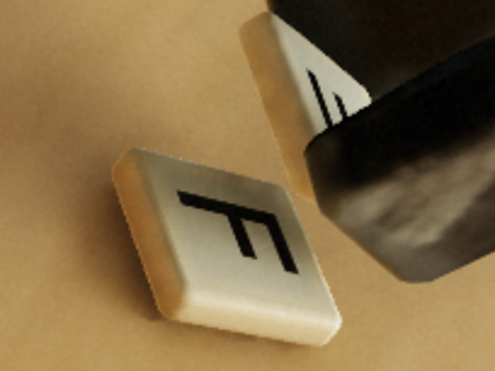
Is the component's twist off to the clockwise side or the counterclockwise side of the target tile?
counterclockwise

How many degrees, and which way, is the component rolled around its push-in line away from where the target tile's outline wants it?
9.2° counterclockwise.

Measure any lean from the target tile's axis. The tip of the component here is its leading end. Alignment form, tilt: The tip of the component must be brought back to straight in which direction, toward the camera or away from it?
The tip must be brought back 8.9° away from the camera.

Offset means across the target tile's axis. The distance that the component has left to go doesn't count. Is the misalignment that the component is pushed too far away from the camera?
Yes

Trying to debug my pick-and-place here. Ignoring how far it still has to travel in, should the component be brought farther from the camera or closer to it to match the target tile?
Closer

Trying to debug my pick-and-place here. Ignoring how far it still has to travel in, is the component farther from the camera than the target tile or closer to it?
Farther

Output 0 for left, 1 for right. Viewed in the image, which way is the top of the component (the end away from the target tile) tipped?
1
